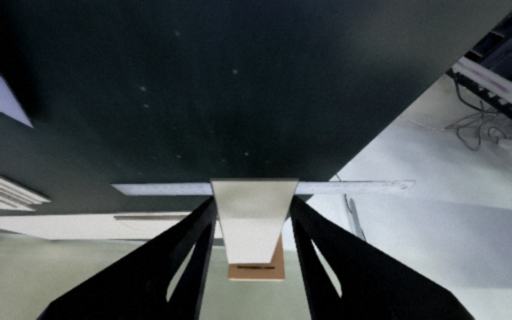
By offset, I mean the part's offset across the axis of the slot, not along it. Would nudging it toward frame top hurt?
Yes
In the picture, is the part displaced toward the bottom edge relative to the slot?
No
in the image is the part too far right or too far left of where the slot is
too far left
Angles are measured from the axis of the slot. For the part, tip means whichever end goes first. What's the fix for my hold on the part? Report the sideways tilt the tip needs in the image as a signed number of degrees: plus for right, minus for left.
3°
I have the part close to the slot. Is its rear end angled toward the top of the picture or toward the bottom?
Top
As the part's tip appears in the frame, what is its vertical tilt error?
Tip tilted down
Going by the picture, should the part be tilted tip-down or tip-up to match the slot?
tip-up
